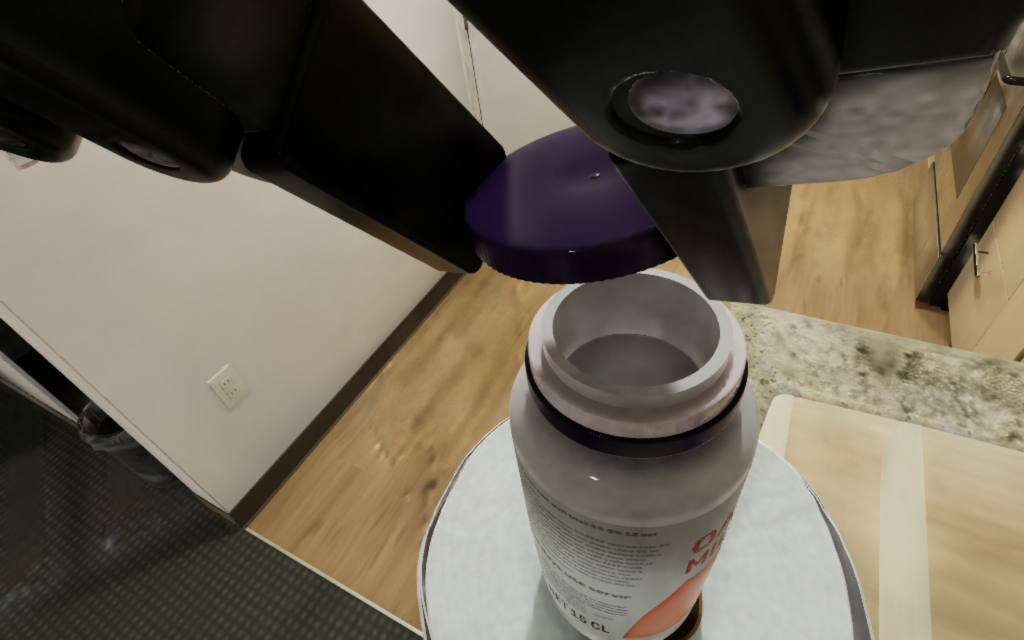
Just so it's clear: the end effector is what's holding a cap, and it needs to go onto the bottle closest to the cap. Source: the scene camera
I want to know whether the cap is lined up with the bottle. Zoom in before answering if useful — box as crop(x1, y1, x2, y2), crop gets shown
crop(330, 90, 800, 560)
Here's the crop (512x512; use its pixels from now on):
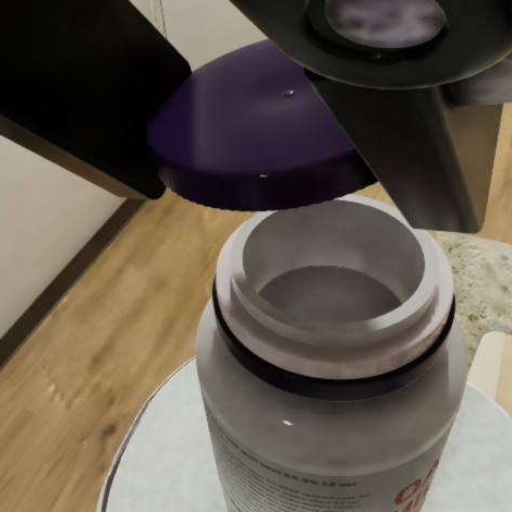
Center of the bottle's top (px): (330, 253)
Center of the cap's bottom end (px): (290, 123)
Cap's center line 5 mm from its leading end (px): (283, 88)
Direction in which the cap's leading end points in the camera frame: [0.27, 0.74, 0.62]
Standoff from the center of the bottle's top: 23 mm
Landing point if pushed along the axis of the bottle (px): (291, 248)
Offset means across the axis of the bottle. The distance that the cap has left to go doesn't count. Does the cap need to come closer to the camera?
Yes.
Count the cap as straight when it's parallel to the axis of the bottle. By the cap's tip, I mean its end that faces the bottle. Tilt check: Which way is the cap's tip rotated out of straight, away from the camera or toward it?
The tip is rotated 2.1° toward the camera.
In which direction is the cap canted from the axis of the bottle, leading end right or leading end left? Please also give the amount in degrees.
Right, 9.3°
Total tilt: 9.5°
